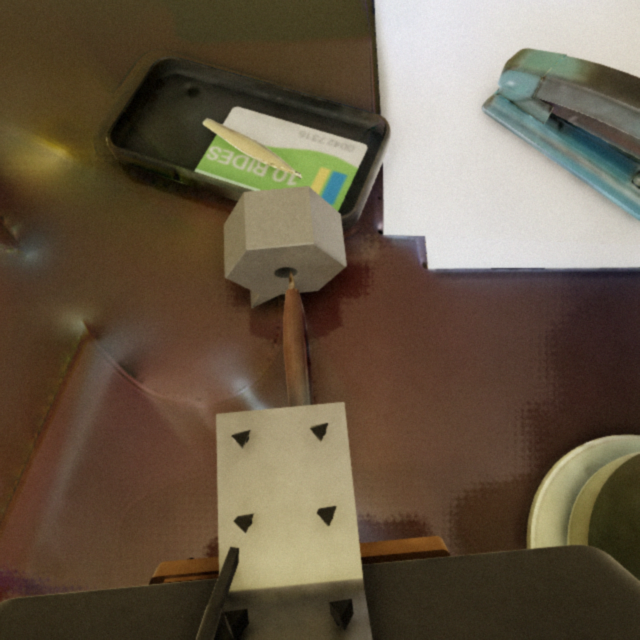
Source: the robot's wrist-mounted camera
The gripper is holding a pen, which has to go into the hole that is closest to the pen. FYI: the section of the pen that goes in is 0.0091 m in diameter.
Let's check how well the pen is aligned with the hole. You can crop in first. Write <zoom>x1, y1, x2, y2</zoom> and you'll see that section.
<zoom>240, 220, 340, 320</zoom>
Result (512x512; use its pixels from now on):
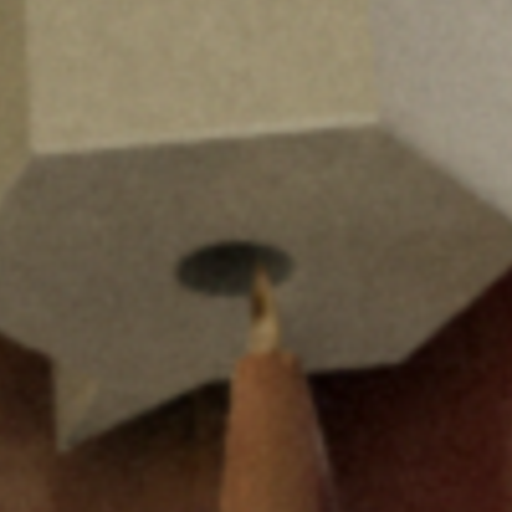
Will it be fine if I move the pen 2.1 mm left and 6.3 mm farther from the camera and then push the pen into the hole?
Not yet. Swing the pen's rear end 4.4° closer to the camera, pivoting on its leading end. Then make that move, and slide it straight in.
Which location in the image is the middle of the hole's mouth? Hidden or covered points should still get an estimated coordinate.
(234, 269)
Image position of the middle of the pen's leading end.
(260, 265)
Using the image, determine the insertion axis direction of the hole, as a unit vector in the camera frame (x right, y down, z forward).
[-0.09, -0.93, 0.35]
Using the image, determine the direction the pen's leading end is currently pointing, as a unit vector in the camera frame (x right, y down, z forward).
[-0.09, -0.96, 0.28]
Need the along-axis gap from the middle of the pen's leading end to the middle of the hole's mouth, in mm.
2.9 mm
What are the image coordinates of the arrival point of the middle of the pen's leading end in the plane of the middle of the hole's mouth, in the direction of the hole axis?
(258, 233)
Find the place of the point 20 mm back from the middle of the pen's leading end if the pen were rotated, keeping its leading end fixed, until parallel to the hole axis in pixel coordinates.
(277, 493)
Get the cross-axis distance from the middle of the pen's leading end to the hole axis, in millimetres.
6.7 mm
